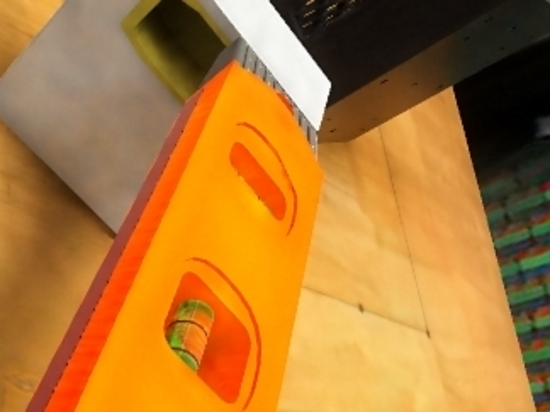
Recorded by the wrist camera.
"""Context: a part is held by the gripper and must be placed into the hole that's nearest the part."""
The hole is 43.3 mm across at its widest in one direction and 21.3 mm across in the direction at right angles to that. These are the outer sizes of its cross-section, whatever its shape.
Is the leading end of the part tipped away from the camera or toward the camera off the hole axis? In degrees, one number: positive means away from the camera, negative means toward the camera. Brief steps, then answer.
If it were straight, the part would be seen about 28° from end-on
It's seen about 24° from end-on
Its rear end leans 28 - 24 = 4° toward the camera, so its leading end points away from the camera
Final answer: 4
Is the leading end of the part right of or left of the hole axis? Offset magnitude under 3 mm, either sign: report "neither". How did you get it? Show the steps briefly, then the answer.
Leading end at x=269, y=94, hole at x=196, y=64
Gap along the axis ≈ 6.0 mm
Pushed straight in, it lands at x=272, y=85
Its miss has a component of 78.3 px right
Scale that way ≈ 3.17 px/mm
Offset = 78.3 / 3.17 = 24.7 mm
Final answer: Right
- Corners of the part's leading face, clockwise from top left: x=218, y=53, x=241, y=33, x=318, y=134, x=295, y=150
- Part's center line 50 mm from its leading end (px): x=240, y=176
